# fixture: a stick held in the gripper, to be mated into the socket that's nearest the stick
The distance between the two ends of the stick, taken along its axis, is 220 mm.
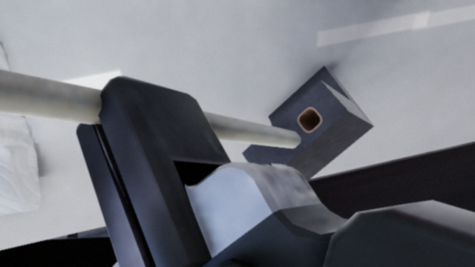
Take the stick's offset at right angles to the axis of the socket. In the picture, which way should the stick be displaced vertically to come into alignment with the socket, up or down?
Up
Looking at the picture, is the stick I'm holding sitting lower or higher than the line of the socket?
lower
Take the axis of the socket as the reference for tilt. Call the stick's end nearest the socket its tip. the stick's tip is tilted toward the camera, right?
yes
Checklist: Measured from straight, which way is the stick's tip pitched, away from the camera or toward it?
The tip is pitched 3° toward the camera.
